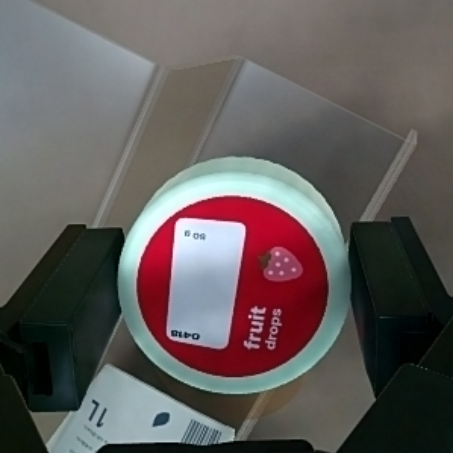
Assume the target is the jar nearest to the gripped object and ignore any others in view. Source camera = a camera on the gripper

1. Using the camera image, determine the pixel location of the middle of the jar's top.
(227, 349)
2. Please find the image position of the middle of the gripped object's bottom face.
(238, 260)
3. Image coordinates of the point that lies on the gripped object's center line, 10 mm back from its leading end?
(235, 275)
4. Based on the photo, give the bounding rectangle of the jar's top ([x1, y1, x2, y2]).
[147, 273, 310, 420]
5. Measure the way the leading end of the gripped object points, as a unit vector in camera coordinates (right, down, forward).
[0.00, -0.16, 0.99]
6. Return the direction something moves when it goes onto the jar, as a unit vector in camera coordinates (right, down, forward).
[0.13, -0.23, 0.96]
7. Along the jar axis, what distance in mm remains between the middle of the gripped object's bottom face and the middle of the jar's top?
9 mm
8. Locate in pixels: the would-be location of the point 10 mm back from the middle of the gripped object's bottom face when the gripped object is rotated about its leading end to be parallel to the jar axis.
(230, 278)
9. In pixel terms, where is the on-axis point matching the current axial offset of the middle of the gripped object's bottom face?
(220, 369)
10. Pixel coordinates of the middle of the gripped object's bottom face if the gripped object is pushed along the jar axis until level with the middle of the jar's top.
(244, 245)
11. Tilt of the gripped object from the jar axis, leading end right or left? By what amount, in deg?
left, 5°
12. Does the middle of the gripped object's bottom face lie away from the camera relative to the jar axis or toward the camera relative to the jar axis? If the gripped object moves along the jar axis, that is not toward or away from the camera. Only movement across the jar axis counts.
toward
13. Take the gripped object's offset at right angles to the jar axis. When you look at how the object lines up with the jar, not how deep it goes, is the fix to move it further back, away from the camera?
Yes
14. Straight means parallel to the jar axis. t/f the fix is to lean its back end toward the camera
false
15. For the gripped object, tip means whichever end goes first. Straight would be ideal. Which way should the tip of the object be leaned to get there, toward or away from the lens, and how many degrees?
Toward the lens, 7°
